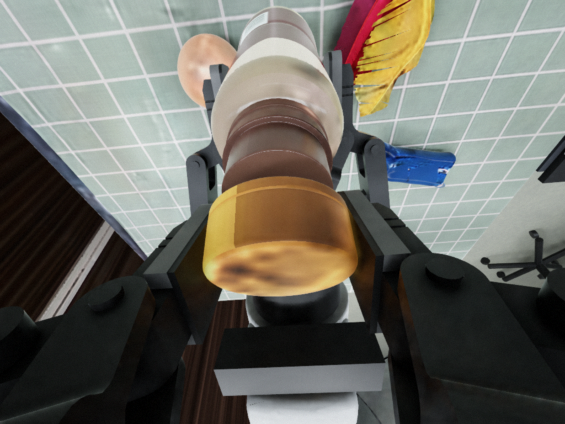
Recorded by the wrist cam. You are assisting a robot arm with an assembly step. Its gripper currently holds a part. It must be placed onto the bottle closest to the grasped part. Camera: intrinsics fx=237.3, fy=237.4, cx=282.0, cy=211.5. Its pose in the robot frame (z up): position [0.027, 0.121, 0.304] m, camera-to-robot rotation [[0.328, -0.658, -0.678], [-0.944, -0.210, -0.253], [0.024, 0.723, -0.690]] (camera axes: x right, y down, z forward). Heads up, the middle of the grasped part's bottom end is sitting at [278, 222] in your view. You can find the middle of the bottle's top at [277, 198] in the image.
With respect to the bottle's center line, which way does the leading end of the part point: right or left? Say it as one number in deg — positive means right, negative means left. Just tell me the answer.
-1

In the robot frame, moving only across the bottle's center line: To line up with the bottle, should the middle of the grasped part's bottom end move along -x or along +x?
+x

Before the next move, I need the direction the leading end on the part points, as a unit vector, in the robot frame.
[0.14, 0.07, -0.99]

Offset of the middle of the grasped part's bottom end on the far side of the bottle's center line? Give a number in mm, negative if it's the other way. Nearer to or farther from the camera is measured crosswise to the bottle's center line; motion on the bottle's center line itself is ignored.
2

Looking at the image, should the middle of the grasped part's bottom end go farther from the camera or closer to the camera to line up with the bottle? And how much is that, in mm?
Closer, 2 mm

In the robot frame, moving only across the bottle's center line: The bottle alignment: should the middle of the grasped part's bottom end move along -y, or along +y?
+y

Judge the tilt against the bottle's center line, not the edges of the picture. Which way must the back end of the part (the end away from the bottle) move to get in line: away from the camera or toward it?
Toward it

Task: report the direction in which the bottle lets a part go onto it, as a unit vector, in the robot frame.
[0.00, 0.00, -1.00]
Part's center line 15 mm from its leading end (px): [281, 271]
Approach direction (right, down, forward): [-0.02, -0.72, 0.69]
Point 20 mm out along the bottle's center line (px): [278, 252]
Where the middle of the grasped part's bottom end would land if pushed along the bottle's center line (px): [278, 203]
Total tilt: 9 deg
